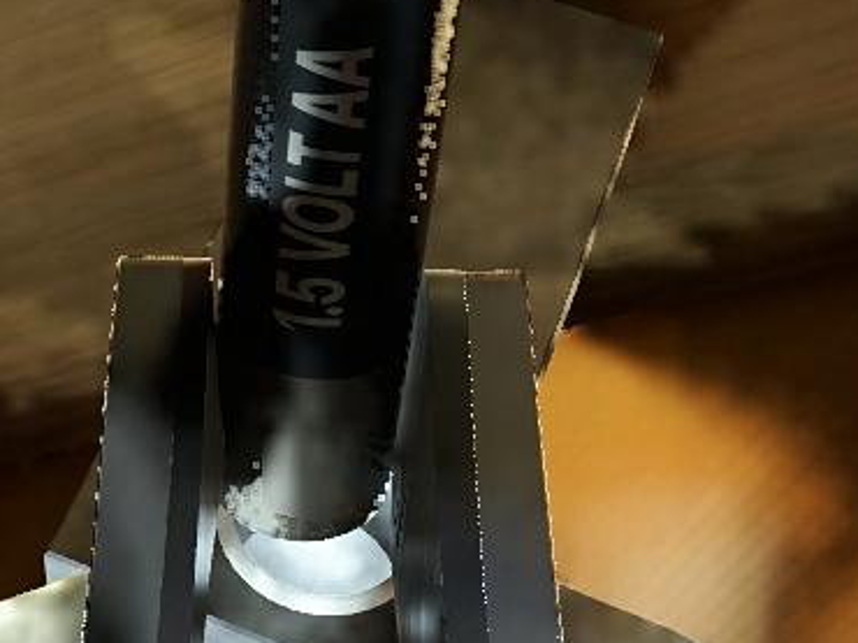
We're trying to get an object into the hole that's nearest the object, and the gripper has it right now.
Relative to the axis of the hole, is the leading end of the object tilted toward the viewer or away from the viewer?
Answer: Toward

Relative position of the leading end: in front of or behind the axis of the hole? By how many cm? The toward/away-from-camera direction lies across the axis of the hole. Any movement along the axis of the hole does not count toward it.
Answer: 0.04 cm in front

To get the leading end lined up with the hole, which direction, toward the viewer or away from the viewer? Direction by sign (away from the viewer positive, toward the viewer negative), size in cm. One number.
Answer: 0.04
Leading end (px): (296, 488)
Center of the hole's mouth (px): (325, 511)
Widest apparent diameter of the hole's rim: 185 px
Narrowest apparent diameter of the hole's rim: 163 px
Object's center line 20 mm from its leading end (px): (317, 294)
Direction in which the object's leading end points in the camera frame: [-0.05, 0.78, 0.63]
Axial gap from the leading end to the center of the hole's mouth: 0.38 cm
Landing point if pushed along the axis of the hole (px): (293, 511)
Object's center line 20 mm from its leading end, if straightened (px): (314, 349)
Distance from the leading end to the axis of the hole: 0.26 cm
